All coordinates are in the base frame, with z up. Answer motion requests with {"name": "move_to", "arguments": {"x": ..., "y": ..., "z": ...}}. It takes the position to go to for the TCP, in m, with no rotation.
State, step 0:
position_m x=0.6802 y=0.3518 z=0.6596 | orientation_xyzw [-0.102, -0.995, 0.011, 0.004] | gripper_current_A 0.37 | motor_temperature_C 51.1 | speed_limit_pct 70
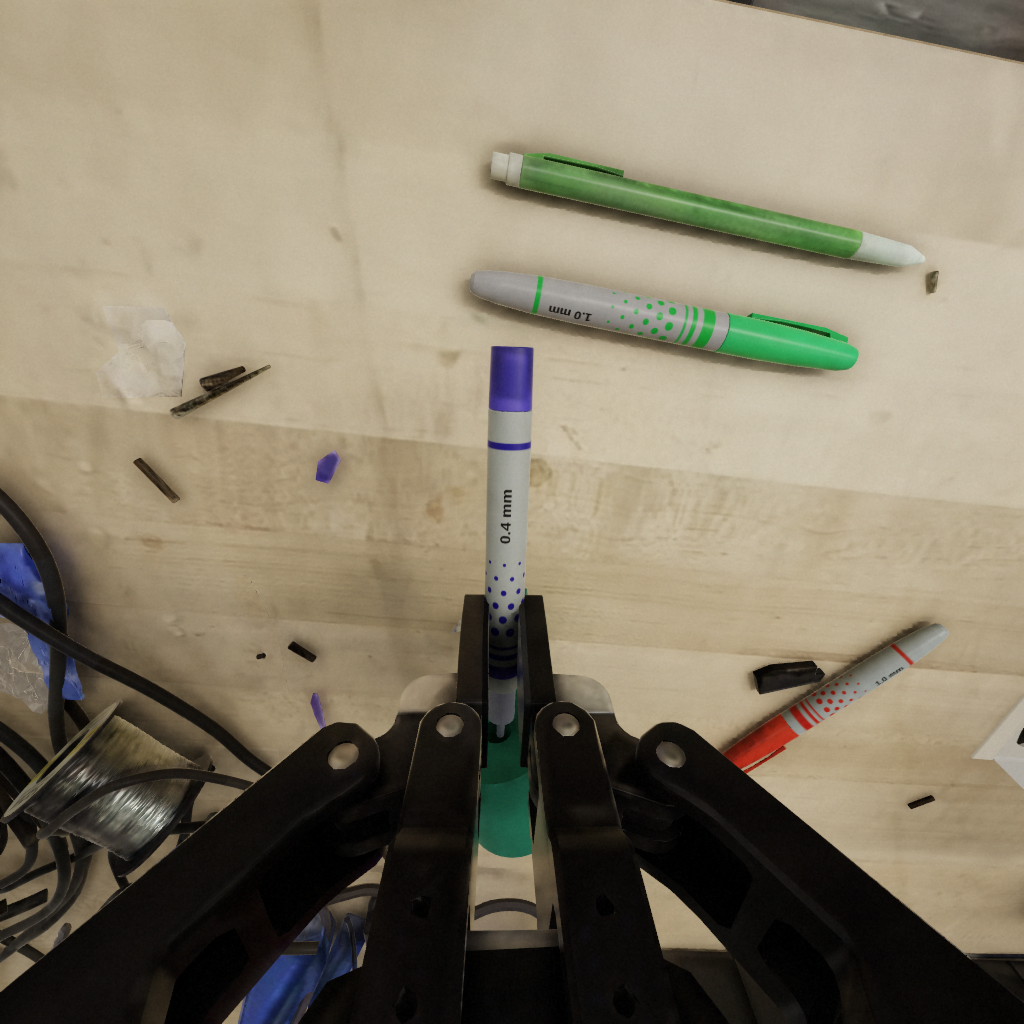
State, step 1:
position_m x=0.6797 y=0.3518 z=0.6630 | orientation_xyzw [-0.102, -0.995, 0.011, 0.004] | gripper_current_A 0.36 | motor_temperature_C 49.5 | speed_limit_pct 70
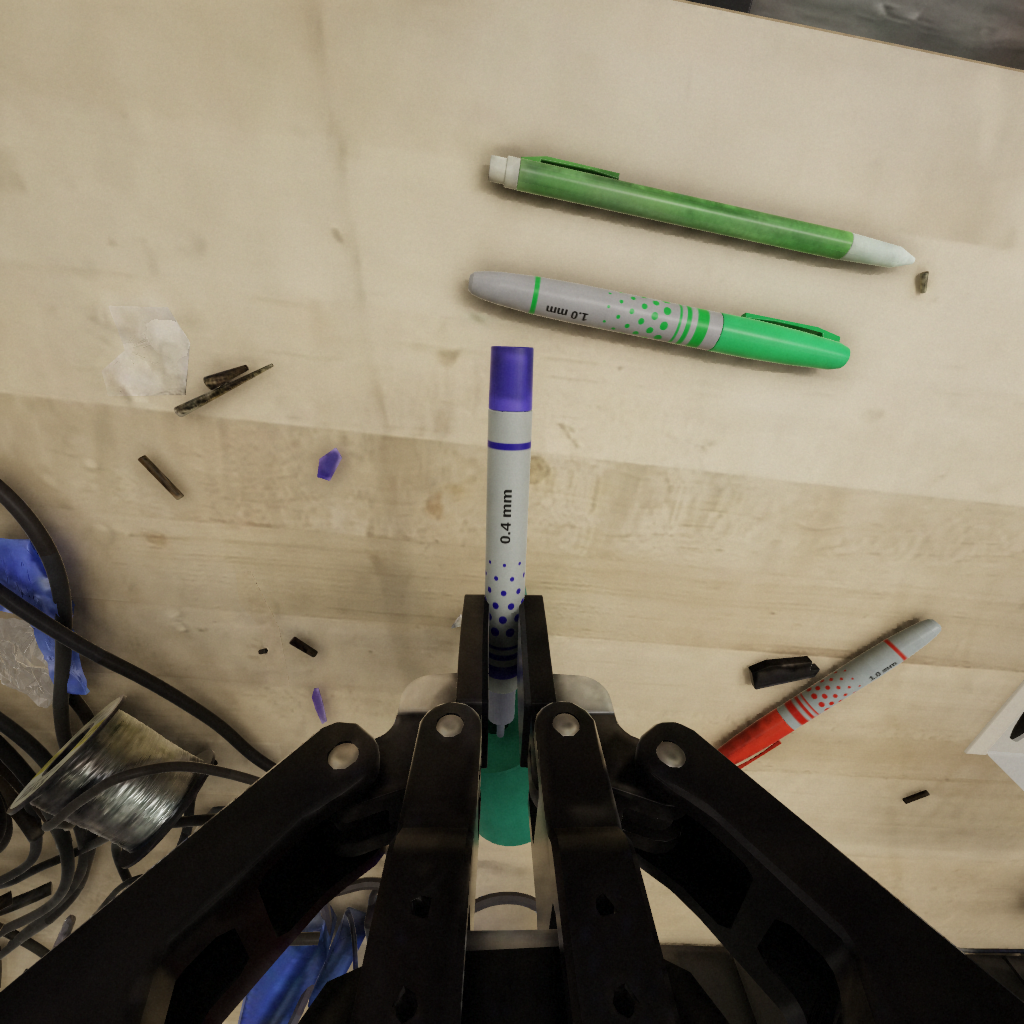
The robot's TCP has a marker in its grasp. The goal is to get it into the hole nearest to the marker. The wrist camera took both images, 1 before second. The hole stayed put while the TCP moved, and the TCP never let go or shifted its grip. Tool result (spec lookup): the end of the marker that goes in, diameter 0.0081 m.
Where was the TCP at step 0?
x=0.6802 y=0.3518 z=0.6596

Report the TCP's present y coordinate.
0.3518 m
